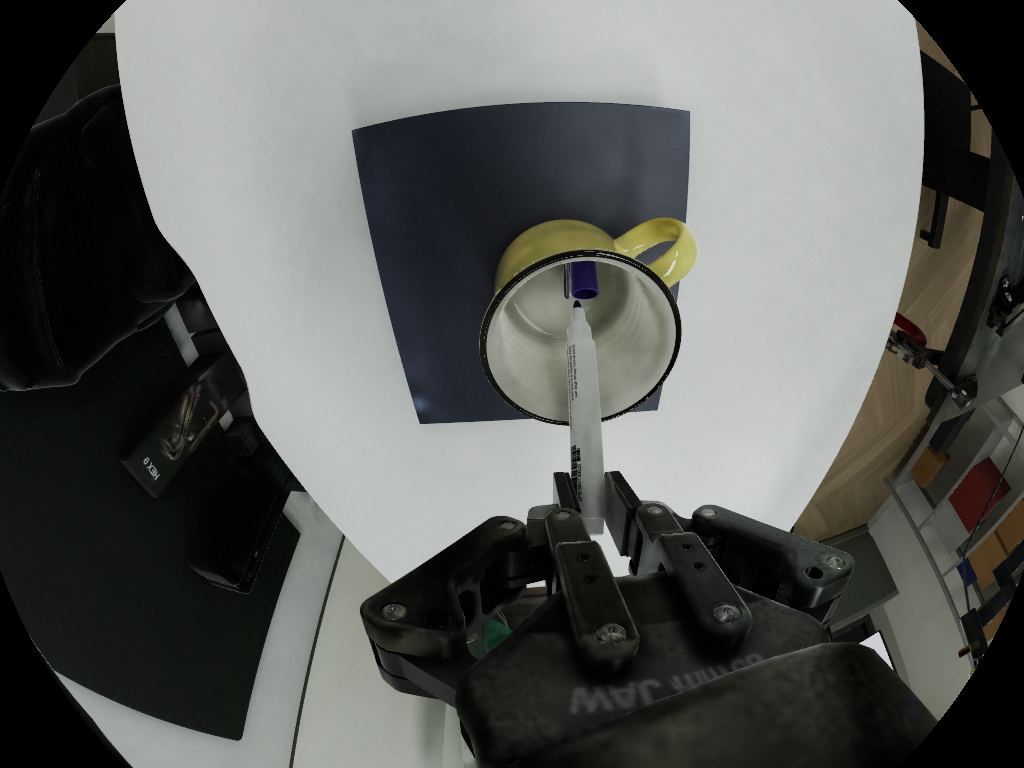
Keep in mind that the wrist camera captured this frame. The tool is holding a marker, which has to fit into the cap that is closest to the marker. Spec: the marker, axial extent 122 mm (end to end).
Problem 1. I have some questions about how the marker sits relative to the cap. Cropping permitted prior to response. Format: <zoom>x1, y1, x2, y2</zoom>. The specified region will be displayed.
<zoom>510, 280, 610, 380</zoom>
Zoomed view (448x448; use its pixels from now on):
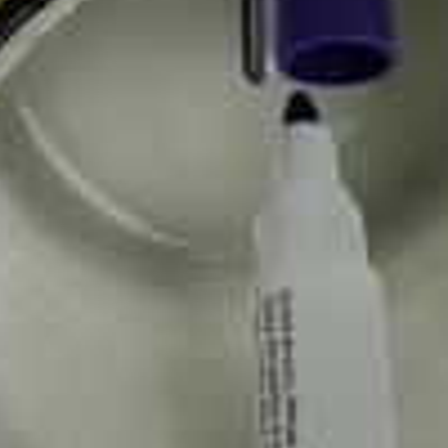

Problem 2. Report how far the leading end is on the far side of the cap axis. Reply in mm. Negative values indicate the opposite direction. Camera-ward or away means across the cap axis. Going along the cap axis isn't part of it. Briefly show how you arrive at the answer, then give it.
Leading end at (298, 92), cap at (337, 64)
Gap along the axis ≈ 4.9 mm
Pushed straight in, it lands at (296, 56)
Its miss has a component of 9.8 px toward the camera
Scale that way ≈ 3.32 px/mm
Offset = 9.8 / 3.32 = 3.0 mm
=> -3.0

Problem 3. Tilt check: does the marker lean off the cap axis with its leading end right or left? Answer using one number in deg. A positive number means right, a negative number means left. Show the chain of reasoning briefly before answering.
Leading end at (298, 92)
30 mm back along its center line: (316, 300)
If it were straight, that would be at (310, 327)
The difference has a component of 7.1 px right
At about 8.64 px/mm, that's 7.1 / 8.64 = 0.8 mm
Its tail end leans asin(0.8 / 30) = 2° that way, so its leading end points left
=> -2

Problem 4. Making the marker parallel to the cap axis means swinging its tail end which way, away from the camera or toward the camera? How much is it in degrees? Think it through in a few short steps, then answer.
If it were straight, the marker would be seen about 66° from end-on
It's seen about 52° from end-on
Its tail end leans 66 - 52 = 14° toward the camera, so its leading end points away from the camera
=> 14° away

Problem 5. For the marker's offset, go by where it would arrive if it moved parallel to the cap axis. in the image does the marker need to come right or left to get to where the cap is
right

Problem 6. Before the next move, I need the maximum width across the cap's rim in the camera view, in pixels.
105

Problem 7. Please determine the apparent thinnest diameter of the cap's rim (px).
43

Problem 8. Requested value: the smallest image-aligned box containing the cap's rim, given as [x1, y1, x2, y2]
[285, 41, 390, 85]

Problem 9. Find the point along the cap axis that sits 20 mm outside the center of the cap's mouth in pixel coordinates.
(347, 213)

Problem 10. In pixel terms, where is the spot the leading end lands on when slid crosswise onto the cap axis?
(340, 99)
